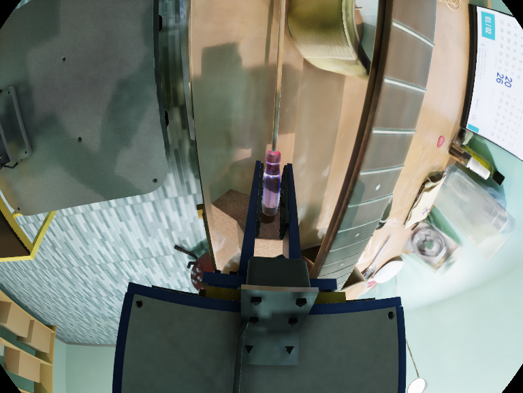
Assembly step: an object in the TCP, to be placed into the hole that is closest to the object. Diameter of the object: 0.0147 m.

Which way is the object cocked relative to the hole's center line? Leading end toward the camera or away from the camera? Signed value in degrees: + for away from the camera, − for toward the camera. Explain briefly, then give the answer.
If it were straight, the object would be seen about 47° from end-on
It's seen about 55° from end-on
Its back end leans 55 - 47 = 8° away from the camera, so its leading end points toward the camera
Final answer: -8
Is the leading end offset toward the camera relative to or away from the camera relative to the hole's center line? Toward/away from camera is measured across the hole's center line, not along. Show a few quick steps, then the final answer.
Leading end at (269, 212), hole at (266, 217)
Gap along the axis ≈ 0.7 mm
Pushed straight in, it lands at (269, 213)
Its miss has a component of 4.3 px away from the camera
Scale that way ≈ 0.77 px/mm
Offset = 4.3 / 0.77 = 5.6 mm
Final answer: away
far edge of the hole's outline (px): (267, 211)
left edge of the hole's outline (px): (257, 216)
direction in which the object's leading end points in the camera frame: [-0.04, 0.86, 0.51]
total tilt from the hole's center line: 8°
